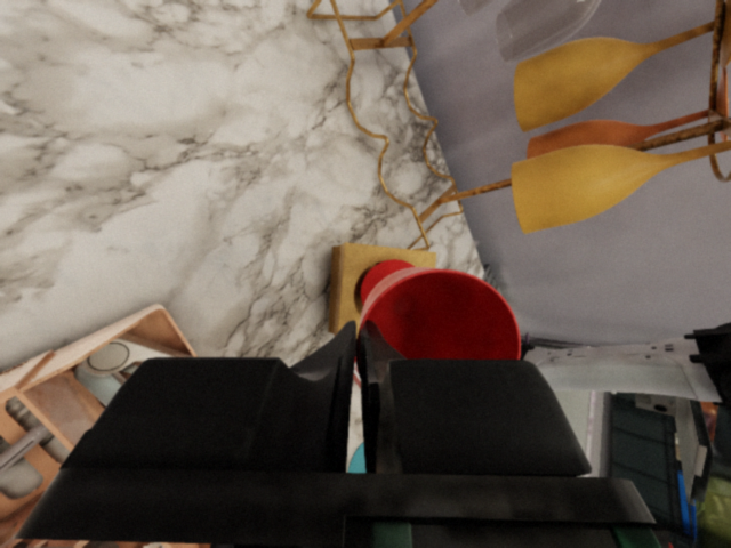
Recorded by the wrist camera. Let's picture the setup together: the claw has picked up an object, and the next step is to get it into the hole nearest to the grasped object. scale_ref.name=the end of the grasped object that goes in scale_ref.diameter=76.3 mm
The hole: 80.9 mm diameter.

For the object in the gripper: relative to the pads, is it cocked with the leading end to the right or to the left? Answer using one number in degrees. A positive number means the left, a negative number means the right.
2.8

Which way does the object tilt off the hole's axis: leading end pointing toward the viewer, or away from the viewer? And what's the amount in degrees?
9.8° away

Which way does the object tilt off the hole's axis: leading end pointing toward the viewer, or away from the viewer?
away

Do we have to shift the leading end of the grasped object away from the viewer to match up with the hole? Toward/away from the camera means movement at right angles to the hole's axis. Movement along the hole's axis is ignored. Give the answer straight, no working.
no

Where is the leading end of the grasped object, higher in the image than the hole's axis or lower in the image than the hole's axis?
higher

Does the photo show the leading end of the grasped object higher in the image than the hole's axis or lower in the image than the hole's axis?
higher
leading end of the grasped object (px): x=393, y=292
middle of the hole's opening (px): x=387, y=295
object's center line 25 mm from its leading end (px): x=397, y=297
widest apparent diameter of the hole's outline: 68 px
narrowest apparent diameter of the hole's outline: 64 px
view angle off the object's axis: 13.2°
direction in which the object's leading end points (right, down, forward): [-0.03, -0.11, 0.99]
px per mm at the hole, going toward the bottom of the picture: 0.8
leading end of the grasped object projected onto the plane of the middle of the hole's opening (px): x=390, y=292
